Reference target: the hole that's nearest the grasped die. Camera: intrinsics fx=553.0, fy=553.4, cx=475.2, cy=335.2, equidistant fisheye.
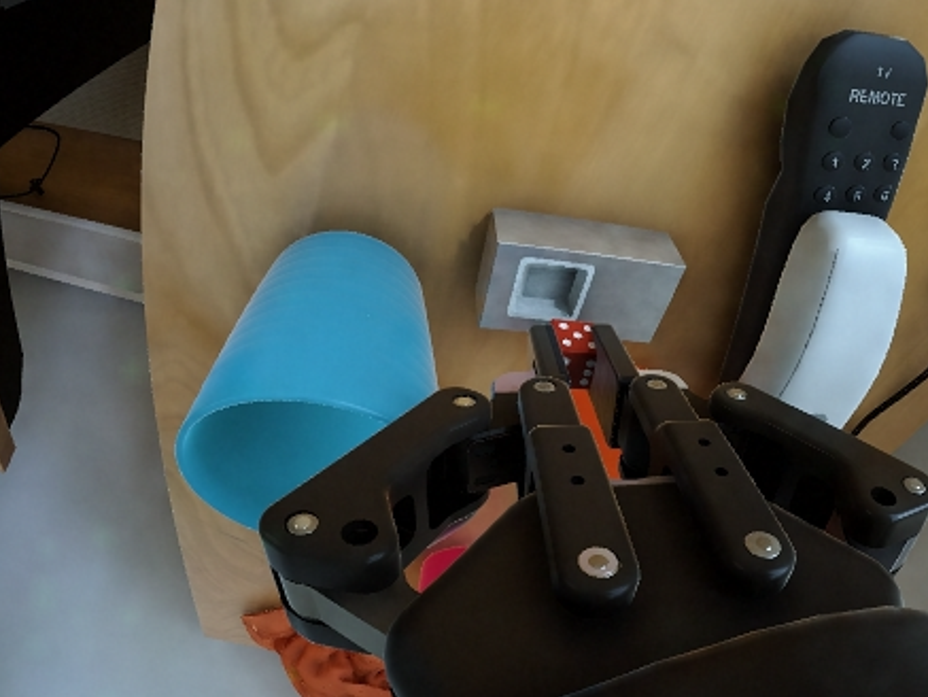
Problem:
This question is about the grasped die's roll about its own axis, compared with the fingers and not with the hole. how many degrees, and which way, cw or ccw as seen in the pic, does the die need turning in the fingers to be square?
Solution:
7° ccw
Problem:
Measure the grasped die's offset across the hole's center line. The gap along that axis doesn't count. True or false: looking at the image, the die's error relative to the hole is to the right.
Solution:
True
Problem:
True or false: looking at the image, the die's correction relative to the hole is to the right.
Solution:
False
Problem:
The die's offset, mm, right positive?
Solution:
2.2 mm
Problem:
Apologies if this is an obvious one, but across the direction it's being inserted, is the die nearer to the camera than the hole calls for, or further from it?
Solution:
further
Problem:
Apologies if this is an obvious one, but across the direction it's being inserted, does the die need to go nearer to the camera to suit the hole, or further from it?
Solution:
nearer
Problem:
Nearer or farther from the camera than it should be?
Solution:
farther
